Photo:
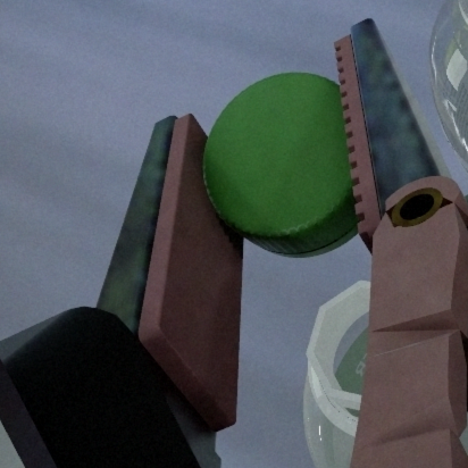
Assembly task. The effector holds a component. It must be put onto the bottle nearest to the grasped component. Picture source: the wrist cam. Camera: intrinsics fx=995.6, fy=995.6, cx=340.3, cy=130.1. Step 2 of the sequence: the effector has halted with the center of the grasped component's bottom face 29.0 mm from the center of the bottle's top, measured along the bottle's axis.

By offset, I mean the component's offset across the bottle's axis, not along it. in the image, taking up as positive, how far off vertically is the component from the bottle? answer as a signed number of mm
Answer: +20.2 mm
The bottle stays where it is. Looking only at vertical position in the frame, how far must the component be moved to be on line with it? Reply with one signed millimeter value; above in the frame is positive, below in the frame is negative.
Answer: -20.2 mm
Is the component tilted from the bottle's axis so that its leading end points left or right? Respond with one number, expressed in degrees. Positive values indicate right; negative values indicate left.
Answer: 0
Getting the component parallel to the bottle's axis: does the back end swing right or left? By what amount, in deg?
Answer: 0 deg
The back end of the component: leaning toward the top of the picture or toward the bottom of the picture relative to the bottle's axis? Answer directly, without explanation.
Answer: Down
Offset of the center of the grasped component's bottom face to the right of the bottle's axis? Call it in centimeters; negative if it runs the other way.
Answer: -0.06
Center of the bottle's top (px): [366, 340]
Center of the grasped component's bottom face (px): [306, 174]
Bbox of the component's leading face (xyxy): [229, 95, 389, 258]
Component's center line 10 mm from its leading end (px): [283, 154]
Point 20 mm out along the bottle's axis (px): [328, 305]
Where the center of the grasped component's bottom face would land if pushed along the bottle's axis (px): [362, 239]
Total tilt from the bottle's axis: 7 deg
